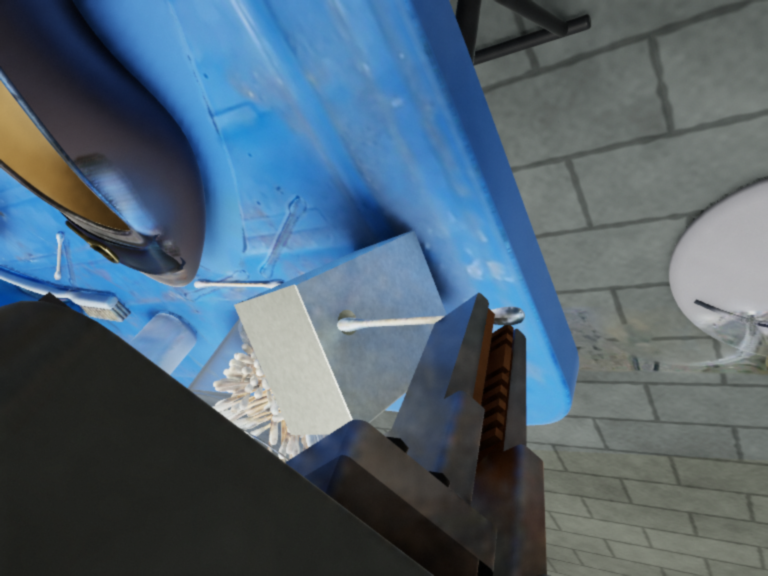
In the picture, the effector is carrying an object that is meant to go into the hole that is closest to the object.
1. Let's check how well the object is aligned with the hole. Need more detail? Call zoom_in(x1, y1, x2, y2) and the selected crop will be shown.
zoom_in(280, 260, 400, 380)
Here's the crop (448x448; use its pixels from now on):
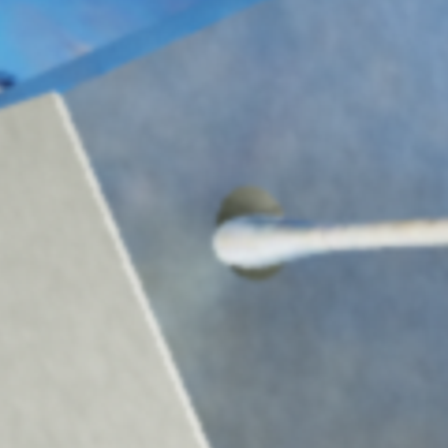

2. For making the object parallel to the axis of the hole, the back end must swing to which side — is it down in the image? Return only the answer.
No

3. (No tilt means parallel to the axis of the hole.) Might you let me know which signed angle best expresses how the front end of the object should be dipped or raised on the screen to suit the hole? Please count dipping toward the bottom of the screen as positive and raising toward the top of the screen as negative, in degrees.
+6°

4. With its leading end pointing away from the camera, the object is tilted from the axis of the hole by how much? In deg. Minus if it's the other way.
4

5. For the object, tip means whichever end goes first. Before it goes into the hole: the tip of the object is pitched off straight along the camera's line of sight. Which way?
Away from the lens

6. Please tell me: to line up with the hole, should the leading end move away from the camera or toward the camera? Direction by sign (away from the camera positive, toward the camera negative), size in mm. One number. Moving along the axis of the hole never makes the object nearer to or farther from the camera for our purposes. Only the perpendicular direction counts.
5.1

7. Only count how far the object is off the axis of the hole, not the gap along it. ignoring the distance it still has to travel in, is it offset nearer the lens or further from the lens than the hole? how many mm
nearer the lens, 5.1 mm

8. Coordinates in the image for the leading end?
(222, 242)

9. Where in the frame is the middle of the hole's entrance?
(253, 233)

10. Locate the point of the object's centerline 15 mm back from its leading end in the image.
(333, 236)

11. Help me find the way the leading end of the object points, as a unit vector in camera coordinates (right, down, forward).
[-0.69, 0.08, 0.72]

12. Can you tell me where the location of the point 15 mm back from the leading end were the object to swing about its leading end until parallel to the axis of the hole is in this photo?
(337, 216)

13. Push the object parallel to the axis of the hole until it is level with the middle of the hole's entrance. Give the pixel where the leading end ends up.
(213, 244)
